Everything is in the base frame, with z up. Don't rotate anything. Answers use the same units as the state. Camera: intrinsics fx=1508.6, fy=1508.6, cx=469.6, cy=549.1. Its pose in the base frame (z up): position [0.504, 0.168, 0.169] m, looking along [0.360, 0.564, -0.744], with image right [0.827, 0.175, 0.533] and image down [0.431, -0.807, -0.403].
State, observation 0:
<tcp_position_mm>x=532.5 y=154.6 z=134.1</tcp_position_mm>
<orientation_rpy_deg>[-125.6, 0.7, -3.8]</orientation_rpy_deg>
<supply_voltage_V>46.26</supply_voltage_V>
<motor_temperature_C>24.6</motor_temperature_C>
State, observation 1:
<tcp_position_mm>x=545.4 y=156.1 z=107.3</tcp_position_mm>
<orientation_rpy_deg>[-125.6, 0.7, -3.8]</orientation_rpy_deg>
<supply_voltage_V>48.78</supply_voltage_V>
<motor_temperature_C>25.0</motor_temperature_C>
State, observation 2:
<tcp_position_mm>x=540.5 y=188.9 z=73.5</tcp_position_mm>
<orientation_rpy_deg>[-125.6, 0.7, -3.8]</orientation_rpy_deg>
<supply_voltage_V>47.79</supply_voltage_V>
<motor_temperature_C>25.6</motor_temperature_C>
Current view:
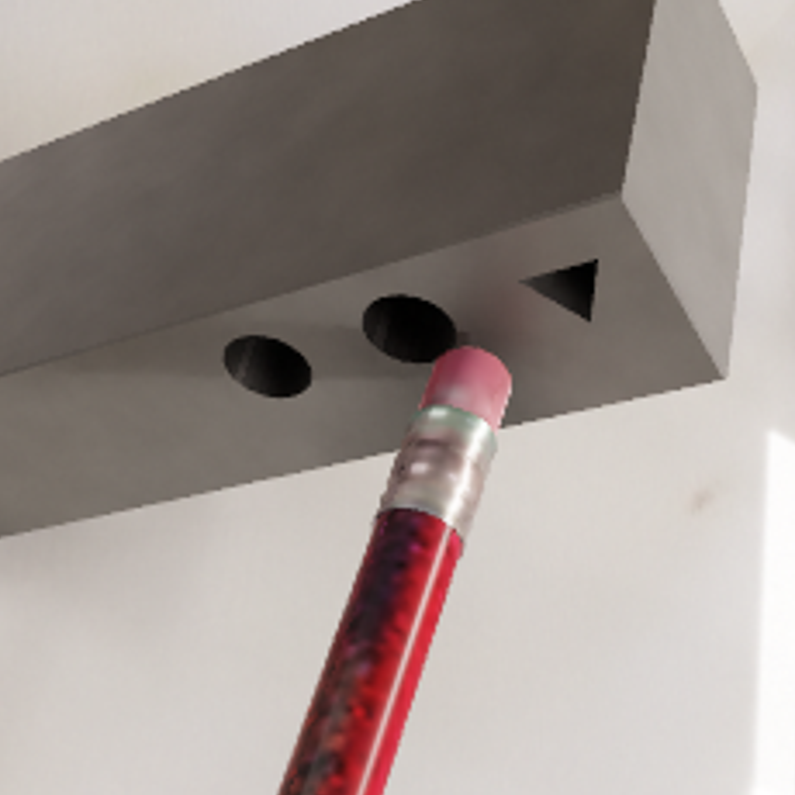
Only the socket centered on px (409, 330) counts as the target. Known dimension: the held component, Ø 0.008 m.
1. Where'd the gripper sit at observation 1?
x=545.4 y=156.1 z=107.3
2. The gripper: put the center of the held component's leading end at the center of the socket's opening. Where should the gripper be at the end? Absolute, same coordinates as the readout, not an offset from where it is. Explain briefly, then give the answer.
Now at x=540.5 y=188.9 z=73.5
Move by x=-6.2 y=2.3 z=-2.2
x: 540.5 - 6.2 = 534.3
y: 188.9 + 2.3 = 191.2
z: 73.5 - 2.2 = 71.3
So: x=534.3 y=191.2 z=71.3
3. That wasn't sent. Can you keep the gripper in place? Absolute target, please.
x=540.5 y=188.9 z=73.5
